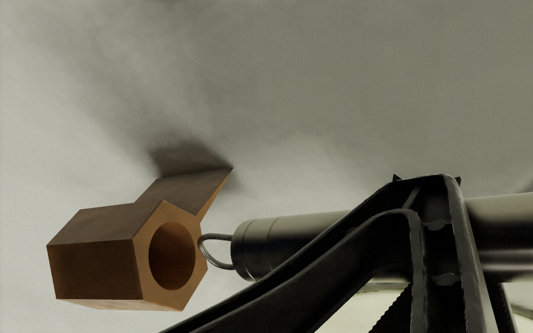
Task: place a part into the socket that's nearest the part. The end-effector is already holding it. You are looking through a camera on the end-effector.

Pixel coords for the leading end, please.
(202, 252)
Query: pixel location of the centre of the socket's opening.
(173, 255)
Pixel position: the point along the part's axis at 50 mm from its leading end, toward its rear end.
(369, 244)
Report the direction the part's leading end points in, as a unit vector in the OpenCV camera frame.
[-0.76, 0.14, 0.63]
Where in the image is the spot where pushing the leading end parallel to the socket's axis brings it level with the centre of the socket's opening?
(158, 255)
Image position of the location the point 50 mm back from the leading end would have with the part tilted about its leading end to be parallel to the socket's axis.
(382, 243)
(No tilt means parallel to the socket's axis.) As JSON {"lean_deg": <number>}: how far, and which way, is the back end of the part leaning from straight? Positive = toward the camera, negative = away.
{"lean_deg": 7}
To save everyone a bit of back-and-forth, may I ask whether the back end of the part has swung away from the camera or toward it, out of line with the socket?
Toward
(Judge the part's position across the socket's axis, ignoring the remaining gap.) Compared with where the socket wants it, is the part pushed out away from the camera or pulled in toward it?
Pulled in
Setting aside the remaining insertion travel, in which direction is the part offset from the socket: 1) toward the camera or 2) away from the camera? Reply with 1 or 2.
1
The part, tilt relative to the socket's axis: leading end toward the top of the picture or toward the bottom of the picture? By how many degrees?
0°
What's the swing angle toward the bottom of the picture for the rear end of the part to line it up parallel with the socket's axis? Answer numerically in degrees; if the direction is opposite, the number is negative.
0
